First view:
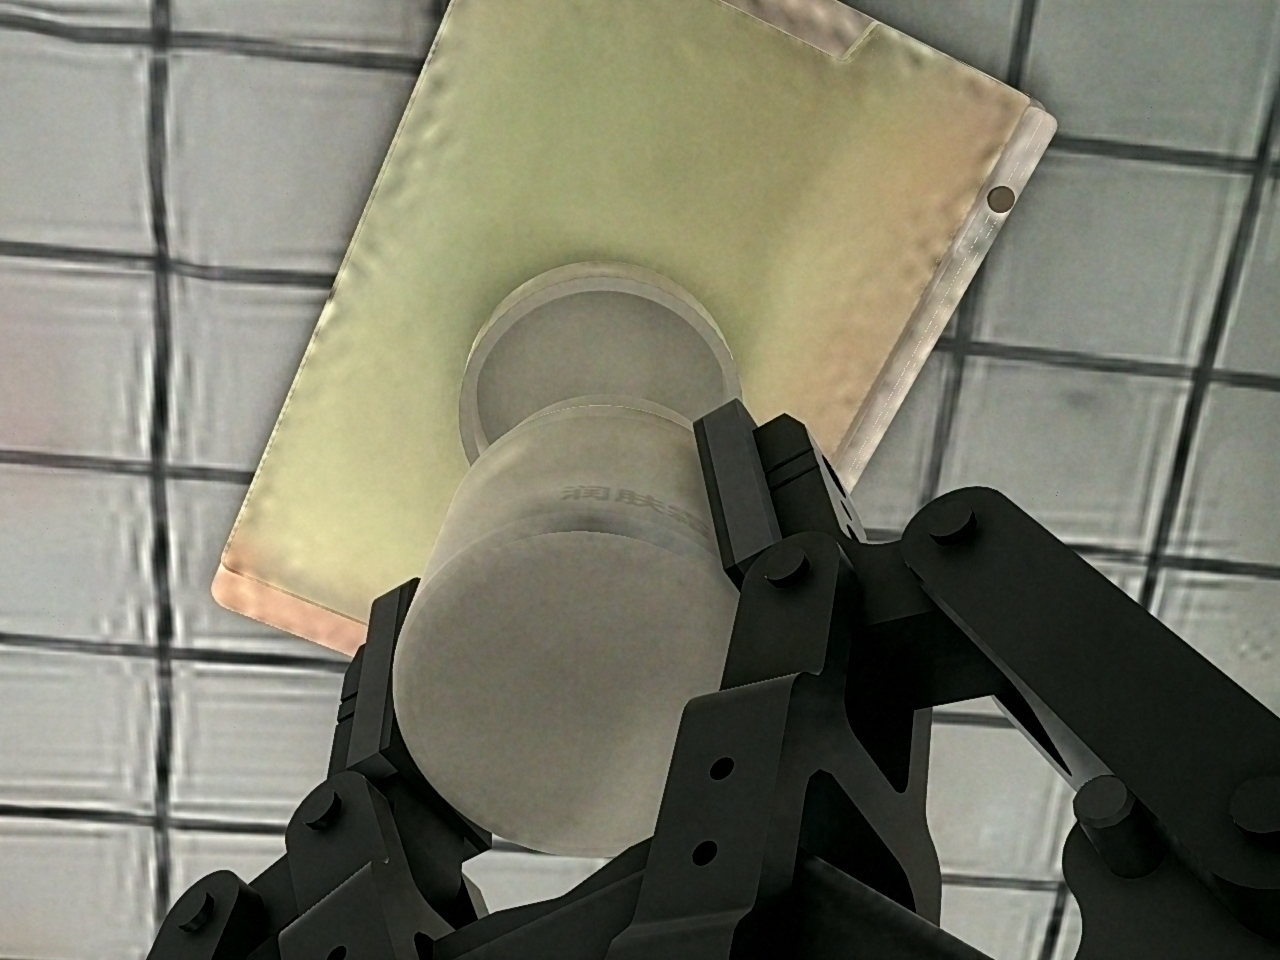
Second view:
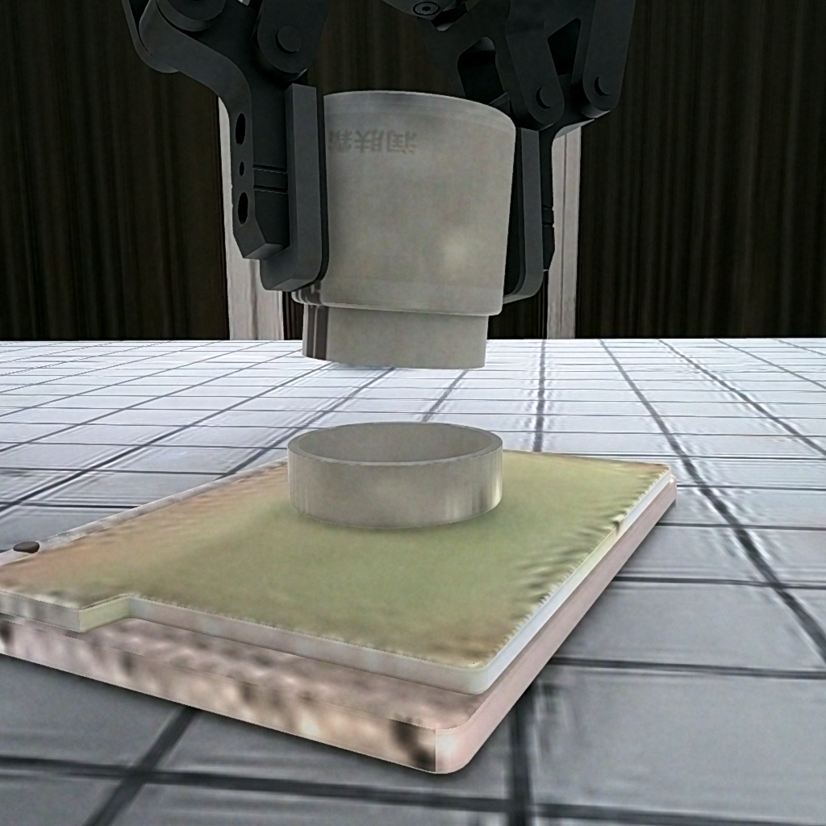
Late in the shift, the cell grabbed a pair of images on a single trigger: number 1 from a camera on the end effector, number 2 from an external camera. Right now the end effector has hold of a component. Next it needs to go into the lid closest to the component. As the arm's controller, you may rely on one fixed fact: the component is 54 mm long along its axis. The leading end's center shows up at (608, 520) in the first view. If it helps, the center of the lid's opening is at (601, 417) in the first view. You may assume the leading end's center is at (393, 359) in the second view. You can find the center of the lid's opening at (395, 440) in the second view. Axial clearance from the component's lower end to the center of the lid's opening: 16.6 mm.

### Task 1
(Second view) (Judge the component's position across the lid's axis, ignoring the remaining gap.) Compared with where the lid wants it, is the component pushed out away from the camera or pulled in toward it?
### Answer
Pushed out

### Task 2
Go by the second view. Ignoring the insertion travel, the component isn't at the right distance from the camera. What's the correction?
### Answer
Bring it closer to the camera.

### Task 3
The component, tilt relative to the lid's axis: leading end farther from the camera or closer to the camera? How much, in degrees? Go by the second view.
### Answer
closer, 2°

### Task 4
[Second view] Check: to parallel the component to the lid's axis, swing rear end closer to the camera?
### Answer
yes

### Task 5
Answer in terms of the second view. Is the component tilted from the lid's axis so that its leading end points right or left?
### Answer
left

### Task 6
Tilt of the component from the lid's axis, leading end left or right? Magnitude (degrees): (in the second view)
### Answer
left, 4°
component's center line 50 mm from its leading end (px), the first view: (586, 689)
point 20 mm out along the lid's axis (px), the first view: (603, 458)
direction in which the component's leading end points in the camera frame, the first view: [0.03, -0.39, 0.92]
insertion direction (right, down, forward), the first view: [-0.04, -0.36, 0.93]
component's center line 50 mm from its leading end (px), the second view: (407, 133)
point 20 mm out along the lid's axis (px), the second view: (393, 349)
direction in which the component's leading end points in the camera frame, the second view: [-0.06, 0.99, 0.14]
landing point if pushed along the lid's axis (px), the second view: (394, 430)
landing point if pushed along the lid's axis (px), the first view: (606, 482)

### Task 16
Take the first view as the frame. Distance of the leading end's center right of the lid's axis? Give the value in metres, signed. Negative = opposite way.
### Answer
0.0002
